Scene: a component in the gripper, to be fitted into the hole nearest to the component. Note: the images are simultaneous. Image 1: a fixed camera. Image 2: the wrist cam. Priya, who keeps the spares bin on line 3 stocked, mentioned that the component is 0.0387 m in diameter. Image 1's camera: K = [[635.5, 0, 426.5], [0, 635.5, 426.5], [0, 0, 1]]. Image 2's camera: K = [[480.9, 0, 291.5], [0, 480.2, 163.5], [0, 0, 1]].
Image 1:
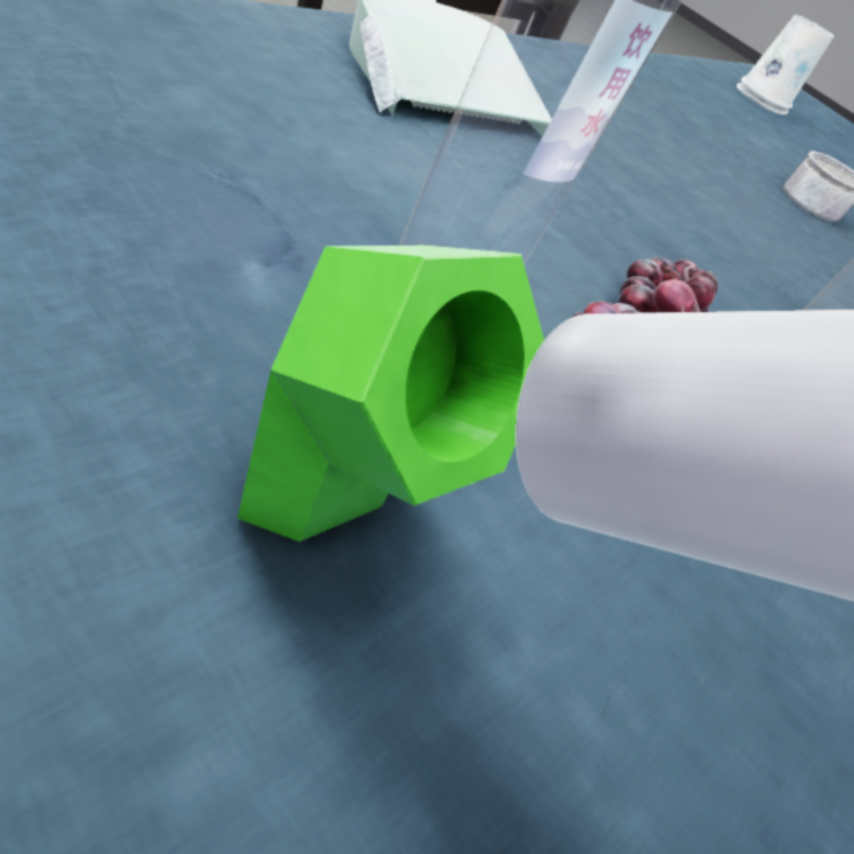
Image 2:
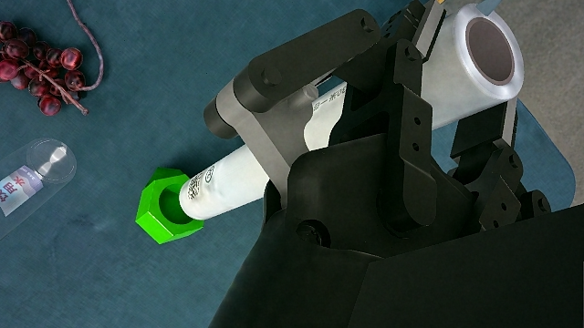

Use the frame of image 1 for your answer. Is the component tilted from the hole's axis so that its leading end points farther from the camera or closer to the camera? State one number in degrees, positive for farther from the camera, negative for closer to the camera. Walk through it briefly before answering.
If it were straight, the component would be seen about 60° from end-on
It's seen about 57° from end-on
Its rear end leans 60 - 57 = 3° closer to the camera, so its leading end points farther from the camera
Final answer: +3
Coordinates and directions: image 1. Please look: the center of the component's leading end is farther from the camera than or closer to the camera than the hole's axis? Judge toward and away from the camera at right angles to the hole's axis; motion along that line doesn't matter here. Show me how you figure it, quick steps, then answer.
Image 1: leading end at (579, 419), hole at (470, 378)
Image 2: leading end at (200, 198), hole at (179, 203)
Let g be the gap along the axis, d the offset away from image 1's camera, and s the offset downward in image 1
s ≈ 2.0 mm
In image 1 it looks 21.7 mm out along the axis: 0.76 g + 0.64 d - 0.01 s = 21.7
In image 2 it looks 6.8 mm across the axis (down is positive): -0.99 d + 0.15 s = 6.8
Solving: g = 34.1 mm, d = -6.6 mm
Final answer: Closer
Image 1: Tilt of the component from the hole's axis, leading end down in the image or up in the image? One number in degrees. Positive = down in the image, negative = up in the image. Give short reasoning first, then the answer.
Leading end at (579, 419)
30 mm back along its center line: (746, 440)
If it were straight, that would be at (744, 467)
The difference has a component of 26.0 px up in the image
At about 6.53 px/mm, that's 26.0 / 6.53 = 4.0 mm
Its rear end leans asin(4.0 / 30) = 8° that way, so its leading end points down in the image
Final answer: +8
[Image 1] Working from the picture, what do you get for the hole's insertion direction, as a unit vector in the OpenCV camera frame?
[-0.69, -0.25, 0.68]
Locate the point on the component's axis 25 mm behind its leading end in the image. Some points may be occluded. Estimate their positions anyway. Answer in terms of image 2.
(210, 193)
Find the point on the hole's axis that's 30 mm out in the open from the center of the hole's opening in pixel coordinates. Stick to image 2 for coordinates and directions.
(192, 194)
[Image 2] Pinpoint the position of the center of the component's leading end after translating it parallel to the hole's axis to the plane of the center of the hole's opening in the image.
(184, 209)
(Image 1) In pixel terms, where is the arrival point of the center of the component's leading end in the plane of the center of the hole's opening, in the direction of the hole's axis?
(449, 382)
